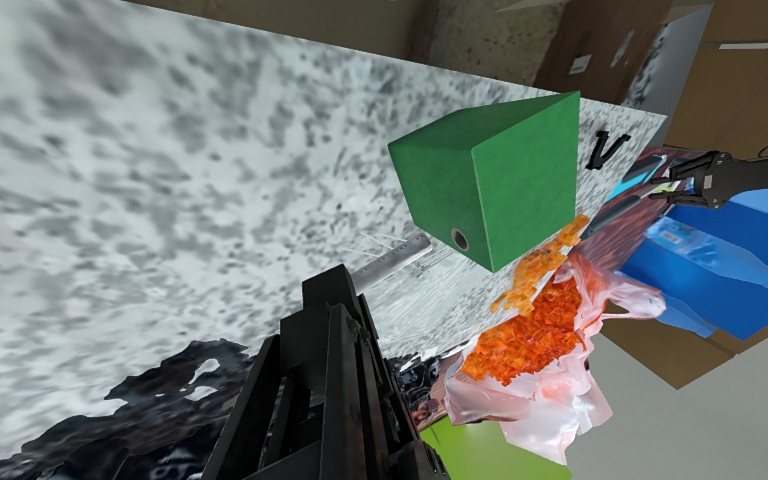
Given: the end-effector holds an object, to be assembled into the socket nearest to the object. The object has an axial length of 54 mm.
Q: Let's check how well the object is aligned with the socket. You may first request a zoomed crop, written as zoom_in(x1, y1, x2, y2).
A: zoom_in(310, 130, 490, 310)
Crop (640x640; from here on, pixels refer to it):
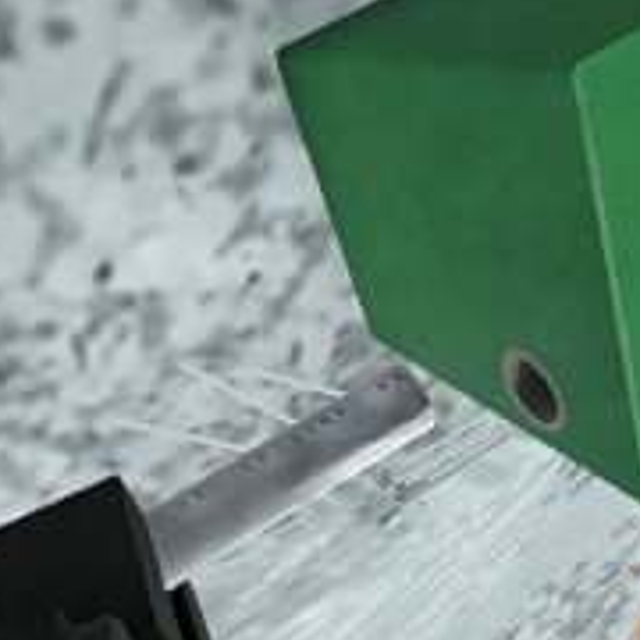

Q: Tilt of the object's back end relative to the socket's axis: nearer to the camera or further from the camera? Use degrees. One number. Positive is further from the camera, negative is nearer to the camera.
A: 0

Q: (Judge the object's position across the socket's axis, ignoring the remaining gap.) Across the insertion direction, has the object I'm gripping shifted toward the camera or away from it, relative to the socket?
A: It has shifted toward the camera.

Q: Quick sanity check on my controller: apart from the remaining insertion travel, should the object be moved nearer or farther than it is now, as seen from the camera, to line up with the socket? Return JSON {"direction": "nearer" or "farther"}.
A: {"direction": "farther"}

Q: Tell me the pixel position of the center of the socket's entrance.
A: (532, 390)

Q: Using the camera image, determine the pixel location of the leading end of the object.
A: (412, 395)

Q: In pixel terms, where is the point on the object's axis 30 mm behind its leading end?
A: (172, 541)

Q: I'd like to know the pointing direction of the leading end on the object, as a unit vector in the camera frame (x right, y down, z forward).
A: [0.85, -0.49, 0.19]

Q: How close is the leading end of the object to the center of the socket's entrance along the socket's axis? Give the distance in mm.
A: 15 mm

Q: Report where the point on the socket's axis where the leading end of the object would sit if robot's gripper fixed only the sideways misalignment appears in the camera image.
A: (429, 453)

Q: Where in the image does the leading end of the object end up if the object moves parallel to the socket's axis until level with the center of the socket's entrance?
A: (521, 330)
